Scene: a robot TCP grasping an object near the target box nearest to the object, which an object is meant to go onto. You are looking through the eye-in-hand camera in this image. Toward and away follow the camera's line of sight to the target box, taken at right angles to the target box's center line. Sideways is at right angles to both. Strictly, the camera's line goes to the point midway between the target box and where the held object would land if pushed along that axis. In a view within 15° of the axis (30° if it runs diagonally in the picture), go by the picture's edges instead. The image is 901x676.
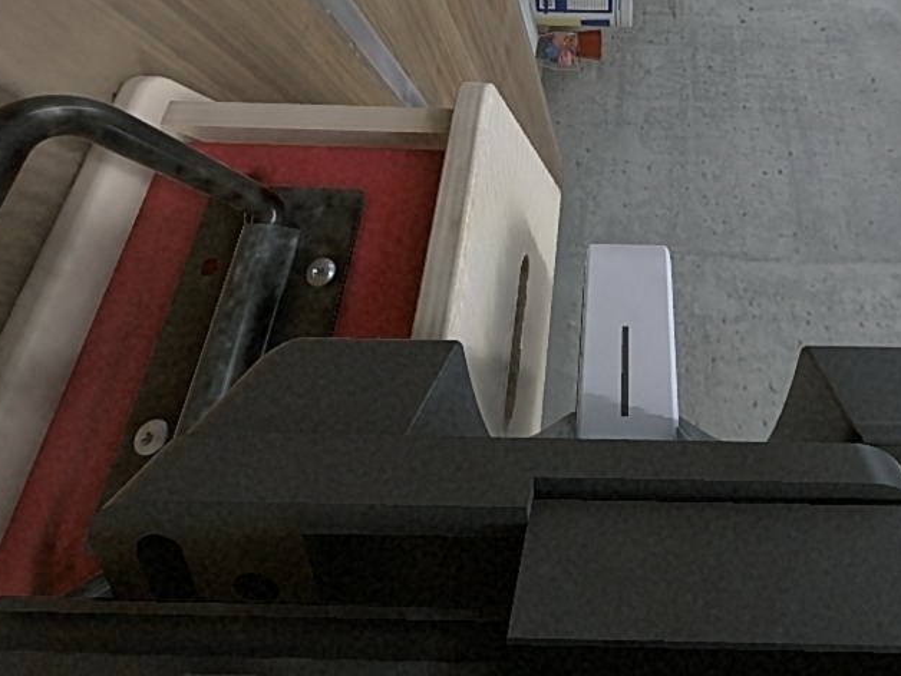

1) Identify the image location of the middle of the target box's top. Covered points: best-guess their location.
(518,334)
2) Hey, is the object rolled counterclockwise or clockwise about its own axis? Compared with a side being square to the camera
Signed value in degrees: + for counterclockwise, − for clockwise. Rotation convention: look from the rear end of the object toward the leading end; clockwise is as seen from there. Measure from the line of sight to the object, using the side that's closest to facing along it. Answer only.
-5
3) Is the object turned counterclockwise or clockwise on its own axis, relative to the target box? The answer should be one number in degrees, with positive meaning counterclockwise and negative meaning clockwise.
-13
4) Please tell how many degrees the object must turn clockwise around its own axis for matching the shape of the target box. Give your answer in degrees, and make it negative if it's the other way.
-13
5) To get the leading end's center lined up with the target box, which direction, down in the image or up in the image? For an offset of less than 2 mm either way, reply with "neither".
Up
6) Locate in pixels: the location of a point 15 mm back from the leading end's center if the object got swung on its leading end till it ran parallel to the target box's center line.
(628,387)
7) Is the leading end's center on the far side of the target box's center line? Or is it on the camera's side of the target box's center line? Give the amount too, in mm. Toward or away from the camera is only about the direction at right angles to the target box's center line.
Unclear from this view: somewhere between 7.0 mm to the camera's side and 4.0 mm to the far side. A closer look or another angle would help.
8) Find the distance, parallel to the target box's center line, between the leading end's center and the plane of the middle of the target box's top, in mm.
28.5 mm
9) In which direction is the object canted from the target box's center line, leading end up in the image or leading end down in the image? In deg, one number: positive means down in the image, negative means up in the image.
1
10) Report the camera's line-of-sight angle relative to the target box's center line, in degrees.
77
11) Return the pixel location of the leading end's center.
(587,385)
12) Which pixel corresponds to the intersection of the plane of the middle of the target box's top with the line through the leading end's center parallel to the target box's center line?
(509,382)
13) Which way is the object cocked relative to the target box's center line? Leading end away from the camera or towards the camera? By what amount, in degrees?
1 deg towards
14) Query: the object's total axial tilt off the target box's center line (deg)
2
